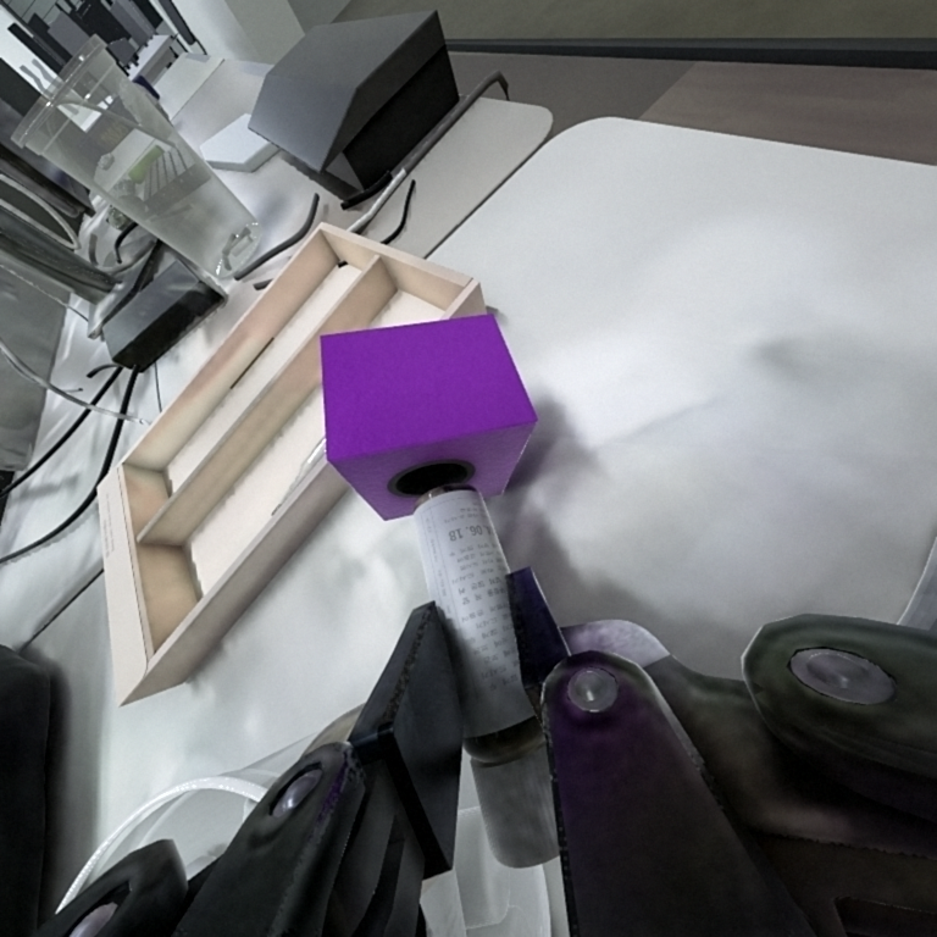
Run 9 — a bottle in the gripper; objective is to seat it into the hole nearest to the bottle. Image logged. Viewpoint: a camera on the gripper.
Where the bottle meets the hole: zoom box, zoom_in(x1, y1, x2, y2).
zoom_in(160, 340, 680, 860)
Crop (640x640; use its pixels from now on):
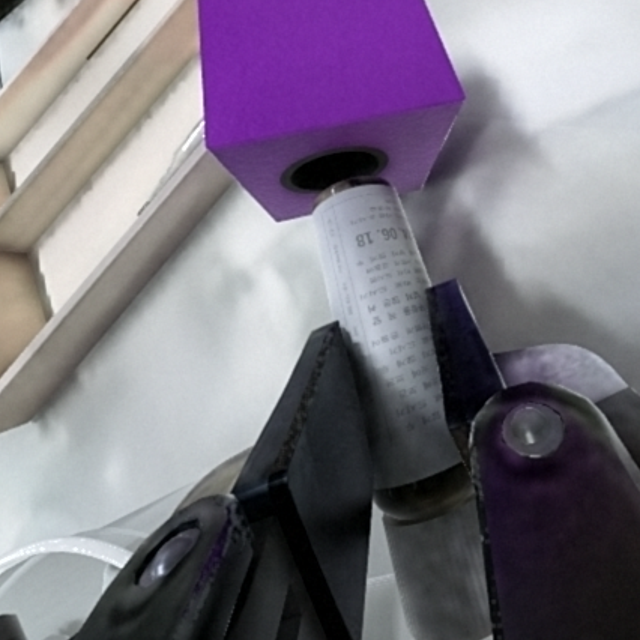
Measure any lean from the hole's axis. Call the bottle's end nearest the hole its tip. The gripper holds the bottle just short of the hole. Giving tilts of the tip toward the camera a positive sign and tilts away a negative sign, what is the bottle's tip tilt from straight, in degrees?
-9°
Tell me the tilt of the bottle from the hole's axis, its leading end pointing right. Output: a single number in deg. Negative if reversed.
-3
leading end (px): [352, 196]
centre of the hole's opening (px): [336, 172]
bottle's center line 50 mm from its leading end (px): [414, 410]
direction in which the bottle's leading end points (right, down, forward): [-0.29, -0.80, 0.53]
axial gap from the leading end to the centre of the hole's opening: 7.6 mm
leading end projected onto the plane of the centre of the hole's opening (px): [346, 172]
